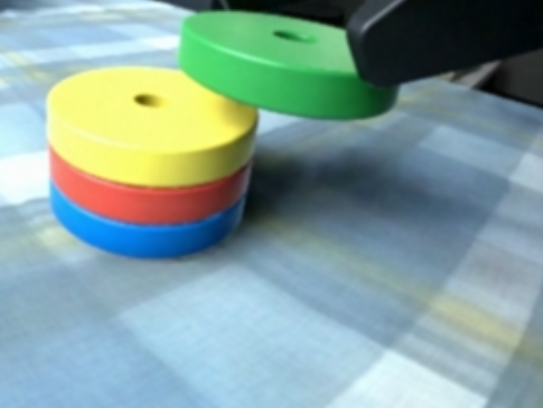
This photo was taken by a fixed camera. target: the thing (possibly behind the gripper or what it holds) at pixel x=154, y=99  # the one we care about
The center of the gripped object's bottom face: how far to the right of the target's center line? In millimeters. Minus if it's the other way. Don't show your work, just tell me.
25.6

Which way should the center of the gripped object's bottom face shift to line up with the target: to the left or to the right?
Left

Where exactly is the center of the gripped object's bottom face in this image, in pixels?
[287, 75]

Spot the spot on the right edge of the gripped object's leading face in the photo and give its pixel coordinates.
[390, 91]

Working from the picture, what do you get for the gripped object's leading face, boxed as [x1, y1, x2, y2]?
[176, 44, 395, 121]

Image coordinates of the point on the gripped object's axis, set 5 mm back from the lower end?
[292, 50]

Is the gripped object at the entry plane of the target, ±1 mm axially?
No

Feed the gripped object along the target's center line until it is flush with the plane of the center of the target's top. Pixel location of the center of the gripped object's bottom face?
[280, 118]

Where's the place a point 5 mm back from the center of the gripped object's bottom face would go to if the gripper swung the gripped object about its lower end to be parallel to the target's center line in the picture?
[291, 50]

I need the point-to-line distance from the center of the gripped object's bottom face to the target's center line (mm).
25.7
